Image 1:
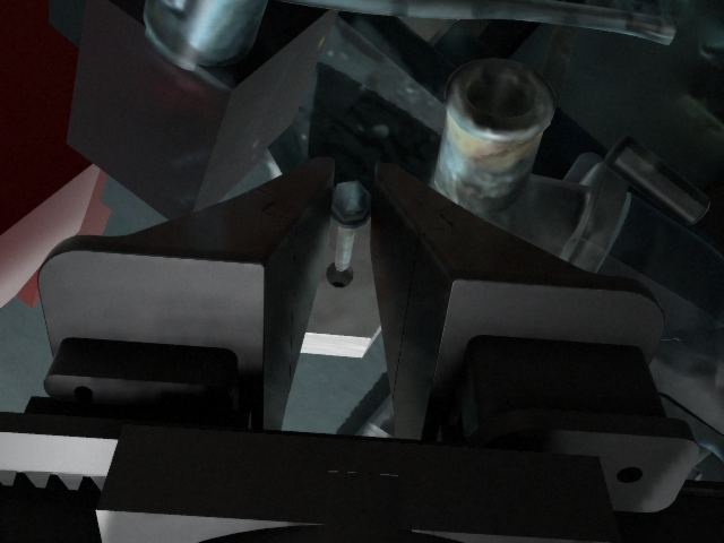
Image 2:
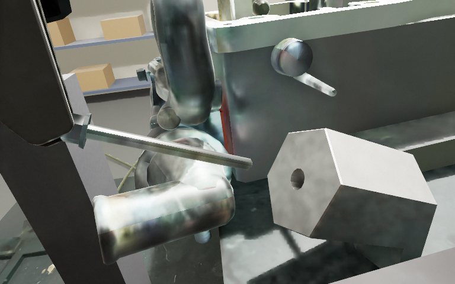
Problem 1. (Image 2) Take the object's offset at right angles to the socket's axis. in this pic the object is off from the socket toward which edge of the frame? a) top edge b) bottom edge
a
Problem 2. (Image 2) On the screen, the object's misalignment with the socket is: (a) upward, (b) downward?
(a) upward
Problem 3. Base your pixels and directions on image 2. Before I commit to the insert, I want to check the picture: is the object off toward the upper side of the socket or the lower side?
It's off toward the upper side in the picture.
